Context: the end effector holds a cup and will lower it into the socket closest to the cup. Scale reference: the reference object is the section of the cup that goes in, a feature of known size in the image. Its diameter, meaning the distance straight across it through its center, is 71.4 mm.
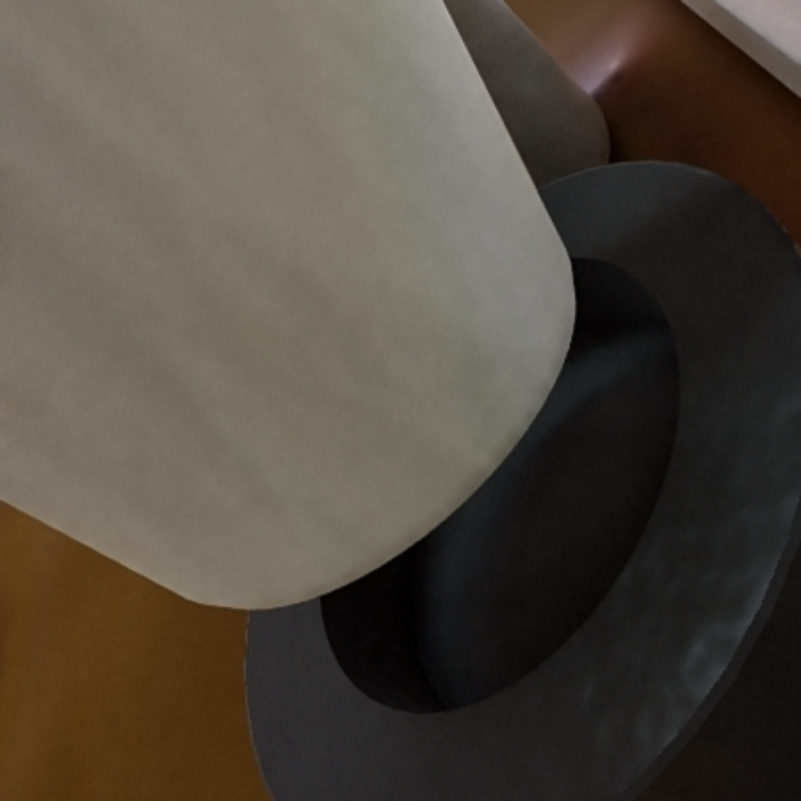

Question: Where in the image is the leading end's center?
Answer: [377, 403]
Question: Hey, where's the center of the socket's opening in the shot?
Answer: [478, 458]
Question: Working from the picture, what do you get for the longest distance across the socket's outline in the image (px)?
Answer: 497 px
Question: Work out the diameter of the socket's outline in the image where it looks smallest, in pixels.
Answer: 298 px
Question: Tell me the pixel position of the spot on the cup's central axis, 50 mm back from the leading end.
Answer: [101, 109]
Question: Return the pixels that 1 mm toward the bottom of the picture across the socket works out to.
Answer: 6.6
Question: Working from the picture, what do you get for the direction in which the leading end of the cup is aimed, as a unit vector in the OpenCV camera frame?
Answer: [0.48, 0.69, 0.54]
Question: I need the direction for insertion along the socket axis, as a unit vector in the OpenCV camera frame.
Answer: [0.63, 0.49, 0.60]
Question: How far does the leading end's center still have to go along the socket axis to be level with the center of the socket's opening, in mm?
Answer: 20.0 mm
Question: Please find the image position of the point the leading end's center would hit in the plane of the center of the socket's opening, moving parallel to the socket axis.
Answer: [476, 461]
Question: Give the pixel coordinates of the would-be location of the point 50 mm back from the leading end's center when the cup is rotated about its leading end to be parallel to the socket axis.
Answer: [18, 192]
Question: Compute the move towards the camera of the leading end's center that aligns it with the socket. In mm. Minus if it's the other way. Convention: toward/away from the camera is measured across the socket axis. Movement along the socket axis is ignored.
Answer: 0.0
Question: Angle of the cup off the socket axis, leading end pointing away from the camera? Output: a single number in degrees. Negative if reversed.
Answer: 0
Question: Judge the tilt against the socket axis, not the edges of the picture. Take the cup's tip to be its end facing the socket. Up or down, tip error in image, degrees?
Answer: Down 14°
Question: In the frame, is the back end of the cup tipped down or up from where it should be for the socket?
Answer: up
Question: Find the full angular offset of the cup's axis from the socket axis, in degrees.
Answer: 14°
